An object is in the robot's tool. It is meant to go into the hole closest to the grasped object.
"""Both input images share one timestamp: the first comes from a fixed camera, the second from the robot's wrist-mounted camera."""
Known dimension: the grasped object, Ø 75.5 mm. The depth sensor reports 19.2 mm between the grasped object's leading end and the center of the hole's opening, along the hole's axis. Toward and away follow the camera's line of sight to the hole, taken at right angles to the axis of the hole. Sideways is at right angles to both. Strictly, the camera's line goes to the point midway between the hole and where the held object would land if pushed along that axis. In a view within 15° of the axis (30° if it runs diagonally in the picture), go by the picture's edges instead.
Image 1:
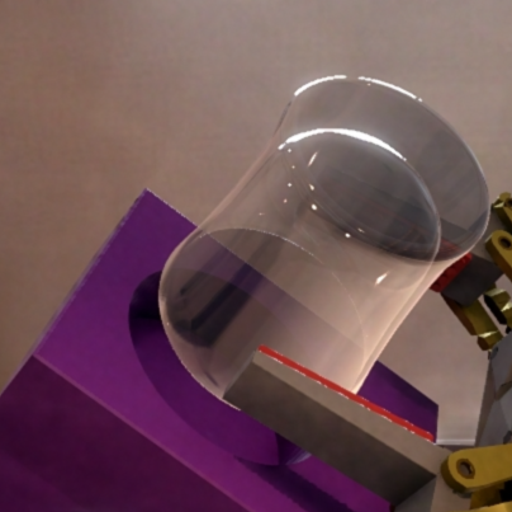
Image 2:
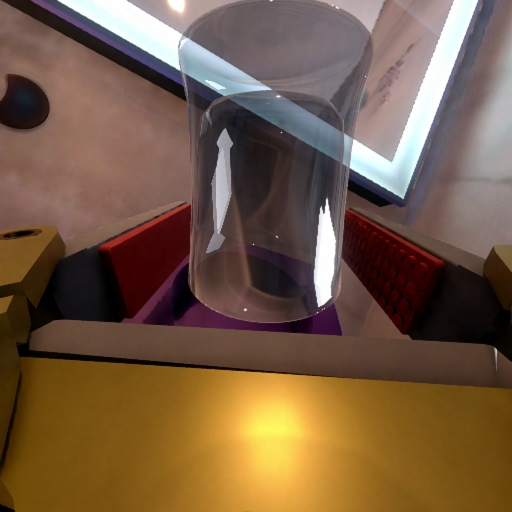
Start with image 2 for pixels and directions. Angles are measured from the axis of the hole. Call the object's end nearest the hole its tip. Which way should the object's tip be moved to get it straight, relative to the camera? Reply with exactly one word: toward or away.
away
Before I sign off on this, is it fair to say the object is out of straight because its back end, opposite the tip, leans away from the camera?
Yes
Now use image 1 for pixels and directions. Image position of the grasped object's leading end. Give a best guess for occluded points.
(265, 318)
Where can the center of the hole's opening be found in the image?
(231, 360)
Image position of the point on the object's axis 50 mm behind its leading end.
(333, 230)
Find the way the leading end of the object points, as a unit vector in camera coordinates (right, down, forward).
[-0.33, 0.58, 0.75]
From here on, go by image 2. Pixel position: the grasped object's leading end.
(263, 271)
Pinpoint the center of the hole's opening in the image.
(246, 294)
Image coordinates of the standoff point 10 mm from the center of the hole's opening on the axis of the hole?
(251, 282)
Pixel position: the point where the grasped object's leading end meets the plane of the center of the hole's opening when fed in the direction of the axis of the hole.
(253, 295)
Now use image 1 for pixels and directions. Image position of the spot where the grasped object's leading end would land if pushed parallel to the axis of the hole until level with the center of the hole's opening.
(232, 353)
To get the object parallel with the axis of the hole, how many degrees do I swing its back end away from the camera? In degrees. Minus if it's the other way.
18
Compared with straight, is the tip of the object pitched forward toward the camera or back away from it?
The tip is pitched back away from the camera.
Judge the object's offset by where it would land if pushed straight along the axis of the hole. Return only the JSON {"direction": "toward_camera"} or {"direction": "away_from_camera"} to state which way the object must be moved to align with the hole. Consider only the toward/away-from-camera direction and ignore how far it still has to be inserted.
{"direction": "toward_camera"}
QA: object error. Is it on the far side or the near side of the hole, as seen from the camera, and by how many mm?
Far side, 4 mm
